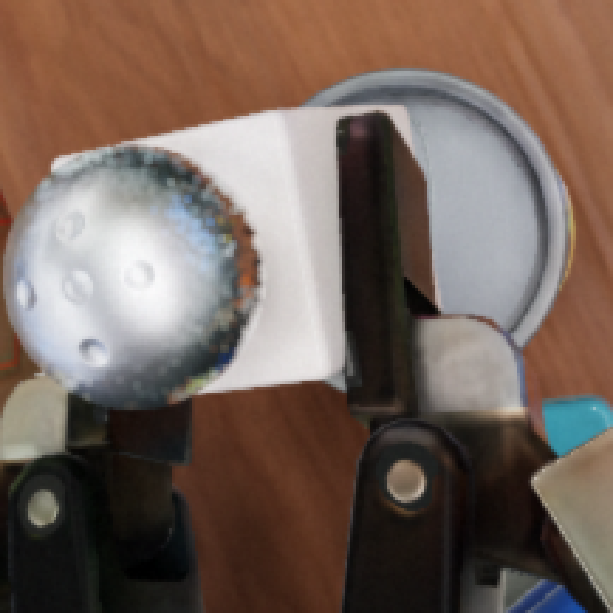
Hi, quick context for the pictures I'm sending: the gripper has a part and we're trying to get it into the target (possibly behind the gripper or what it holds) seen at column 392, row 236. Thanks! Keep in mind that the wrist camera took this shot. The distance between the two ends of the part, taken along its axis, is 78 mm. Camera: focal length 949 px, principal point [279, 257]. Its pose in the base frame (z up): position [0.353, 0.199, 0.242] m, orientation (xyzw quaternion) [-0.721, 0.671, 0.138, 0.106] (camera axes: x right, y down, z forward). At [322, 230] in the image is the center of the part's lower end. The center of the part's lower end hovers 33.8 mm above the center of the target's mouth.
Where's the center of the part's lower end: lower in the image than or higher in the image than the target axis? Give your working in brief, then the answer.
Leading end at [322, 230], target at [392, 236]
Gap along the axis ≈ 33.8 mm
Pushed straight in, it lands at [373, 230]
Its miss has a component of 6.0 px up in the image
Scale that way ≈ 5.06 px/mm
Offset = 6.0 / 5.06 = 1.2 mm
So: higher
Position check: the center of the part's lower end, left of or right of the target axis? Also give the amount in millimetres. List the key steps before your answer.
Leading end at [322, 230], target at [392, 236]
Gap along the axis ≈ 33.8 mm
Pushed straight in, it lands at [373, 230]
Its miss has a component of 18.6 px left
Scale that way ≈ 4.94 px/mm
Offset = 18.6 / 4.94 = 3.8 mm
So: 3.8 mm left
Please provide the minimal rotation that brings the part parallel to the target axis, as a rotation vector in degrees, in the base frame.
[-2, 3, 0]
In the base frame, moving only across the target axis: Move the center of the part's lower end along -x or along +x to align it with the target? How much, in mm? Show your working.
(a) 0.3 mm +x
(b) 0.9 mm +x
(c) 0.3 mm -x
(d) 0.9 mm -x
Move right ≈ 3.8 mm, along [0.07, -1.00, 0.00]
Move down in the image ≈ 1.2 mm, along [-1.00, -0.07, 0.00]
x: 3.8 × 0.07 + 1.2 × -1.0 = -0.9 mm
So: d
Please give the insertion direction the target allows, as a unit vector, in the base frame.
[0.00, 0.00, -1.00]
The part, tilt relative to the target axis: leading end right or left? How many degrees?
1° left
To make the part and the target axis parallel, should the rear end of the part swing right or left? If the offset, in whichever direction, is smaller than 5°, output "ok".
ok
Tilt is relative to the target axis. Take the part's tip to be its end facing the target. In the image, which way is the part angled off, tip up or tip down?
Tip up
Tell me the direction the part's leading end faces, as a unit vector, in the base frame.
[0.06, 0.03, -1.00]
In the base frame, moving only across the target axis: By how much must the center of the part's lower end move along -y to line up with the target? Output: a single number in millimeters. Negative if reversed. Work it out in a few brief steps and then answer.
Move right ≈ 3.8 mm, along [0.07, -1.00, 0.00]
Move down in the image ≈ 1.2 mm, along [-1.00, -0.07, 0.00]
y: 3.8 × -1.0 + 1.2 × -0.07 = -3.9 mm
So: +3.9
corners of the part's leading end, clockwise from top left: [207, 146], [407, 103], [445, 320], [244, 348]
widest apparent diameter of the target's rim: 300 px
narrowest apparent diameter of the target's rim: 293 px
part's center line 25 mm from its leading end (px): [273, 242]
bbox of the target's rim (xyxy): [252, 85, 546, 383]
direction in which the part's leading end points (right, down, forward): [0.32, -0.09, 0.94]
